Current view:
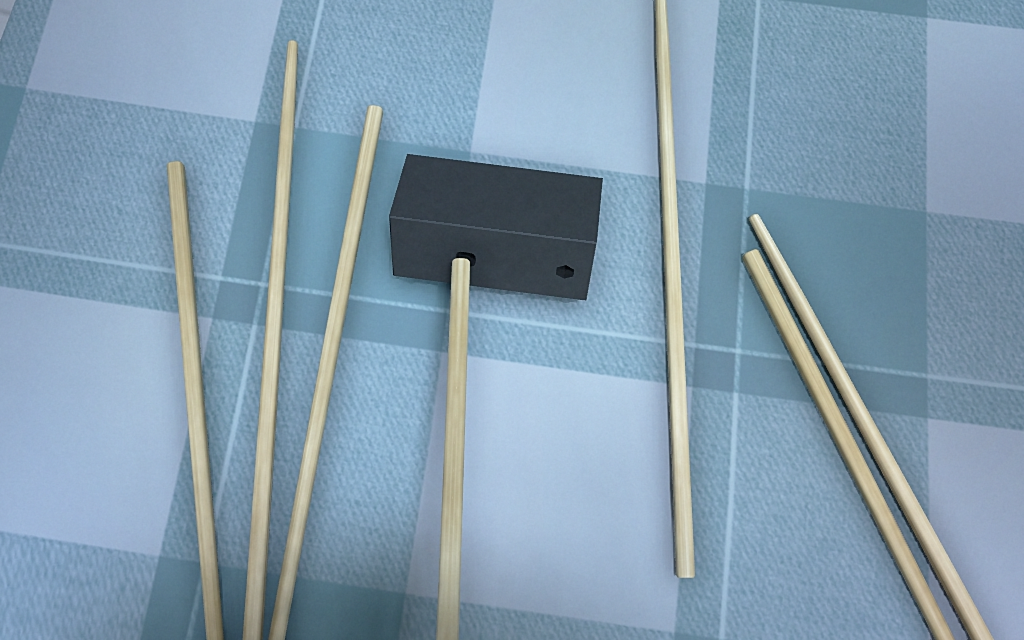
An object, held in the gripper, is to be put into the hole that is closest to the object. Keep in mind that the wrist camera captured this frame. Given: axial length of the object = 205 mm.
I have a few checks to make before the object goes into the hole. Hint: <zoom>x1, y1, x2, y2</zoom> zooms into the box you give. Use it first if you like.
<zoom>390, 190, 550, 350</zoom>
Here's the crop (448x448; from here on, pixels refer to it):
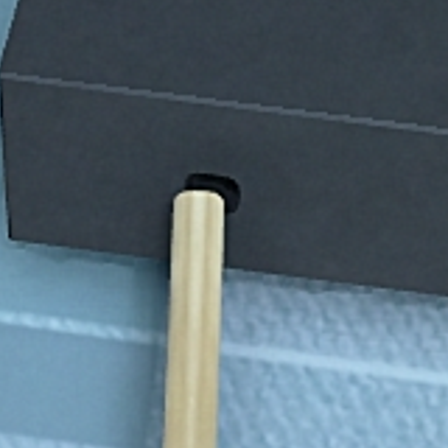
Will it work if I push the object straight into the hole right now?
No. Tilt the object's rear end 7 degrees left, pivoting on its leading end. Move the object 1.1 mm right and 6.3 mm away from the camera. Then slide it straight in.
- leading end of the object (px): [198, 205]
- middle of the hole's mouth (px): [211, 193]
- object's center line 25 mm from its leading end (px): [191, 395]
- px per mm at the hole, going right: 9.4
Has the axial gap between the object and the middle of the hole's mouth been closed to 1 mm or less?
no
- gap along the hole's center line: 7.6 mm
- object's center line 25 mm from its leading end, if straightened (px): [158, 394]
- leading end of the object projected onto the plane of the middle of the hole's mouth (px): [210, 152]
